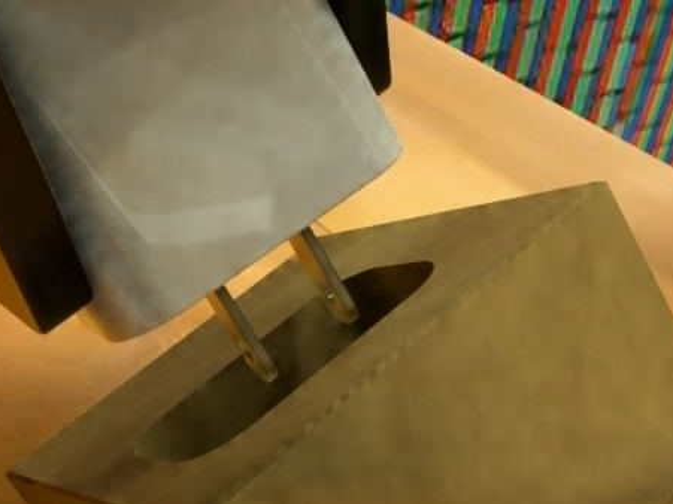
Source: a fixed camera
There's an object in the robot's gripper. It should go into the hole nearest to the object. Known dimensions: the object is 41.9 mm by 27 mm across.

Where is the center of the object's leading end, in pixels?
[309, 348]
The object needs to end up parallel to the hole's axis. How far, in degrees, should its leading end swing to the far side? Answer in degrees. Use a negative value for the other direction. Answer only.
-3
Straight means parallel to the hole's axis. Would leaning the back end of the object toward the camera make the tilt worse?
Yes
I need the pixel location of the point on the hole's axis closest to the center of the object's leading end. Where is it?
[281, 354]
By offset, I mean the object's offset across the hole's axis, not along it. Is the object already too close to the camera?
Yes
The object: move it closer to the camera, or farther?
Farther
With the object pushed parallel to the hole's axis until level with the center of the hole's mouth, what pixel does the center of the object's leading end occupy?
[311, 351]
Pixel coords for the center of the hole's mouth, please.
[283, 356]
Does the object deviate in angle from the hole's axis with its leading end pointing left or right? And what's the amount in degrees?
Left, 1°
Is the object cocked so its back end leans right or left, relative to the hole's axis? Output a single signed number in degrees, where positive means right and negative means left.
1
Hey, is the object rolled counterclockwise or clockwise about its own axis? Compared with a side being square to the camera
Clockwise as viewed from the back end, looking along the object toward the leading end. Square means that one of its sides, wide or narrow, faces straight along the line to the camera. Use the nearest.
Counterclockwise
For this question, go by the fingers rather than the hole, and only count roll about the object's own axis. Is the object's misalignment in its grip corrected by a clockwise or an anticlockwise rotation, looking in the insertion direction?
Anticlockwise
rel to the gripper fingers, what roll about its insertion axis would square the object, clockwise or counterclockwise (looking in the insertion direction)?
counterclockwise
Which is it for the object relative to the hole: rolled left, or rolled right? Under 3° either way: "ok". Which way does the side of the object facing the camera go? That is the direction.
Left
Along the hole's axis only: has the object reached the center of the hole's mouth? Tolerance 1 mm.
Yes
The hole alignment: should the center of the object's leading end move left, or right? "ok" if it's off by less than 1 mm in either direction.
Left
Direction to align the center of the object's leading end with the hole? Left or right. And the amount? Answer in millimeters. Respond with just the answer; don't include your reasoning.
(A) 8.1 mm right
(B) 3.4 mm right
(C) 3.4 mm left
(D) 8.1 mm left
C
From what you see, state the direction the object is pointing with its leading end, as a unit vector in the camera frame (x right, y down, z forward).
[0.47, 0.79, 0.40]
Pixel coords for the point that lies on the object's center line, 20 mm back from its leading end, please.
[226, 211]
